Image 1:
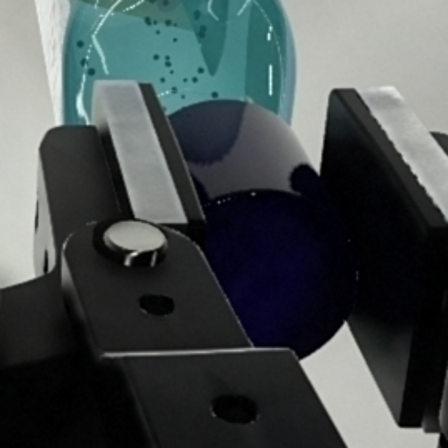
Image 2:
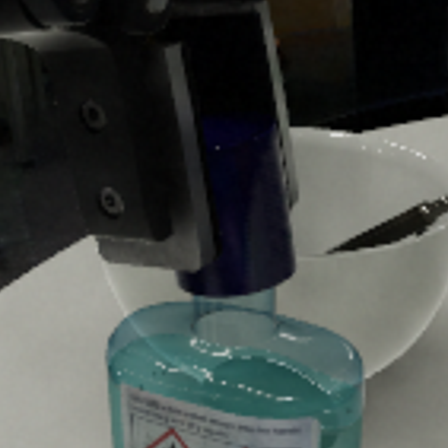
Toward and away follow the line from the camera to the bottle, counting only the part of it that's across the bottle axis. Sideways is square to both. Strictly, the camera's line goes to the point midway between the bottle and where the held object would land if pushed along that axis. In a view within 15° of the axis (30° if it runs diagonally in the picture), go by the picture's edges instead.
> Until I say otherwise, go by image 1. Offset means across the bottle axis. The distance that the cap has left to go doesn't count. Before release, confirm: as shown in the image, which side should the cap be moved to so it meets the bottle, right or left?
Left

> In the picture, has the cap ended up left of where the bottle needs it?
No

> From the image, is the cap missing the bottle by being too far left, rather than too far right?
No

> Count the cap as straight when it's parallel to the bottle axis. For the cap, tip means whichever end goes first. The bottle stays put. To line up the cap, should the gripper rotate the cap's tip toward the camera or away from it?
Rotate the tip 7° toward the camera.
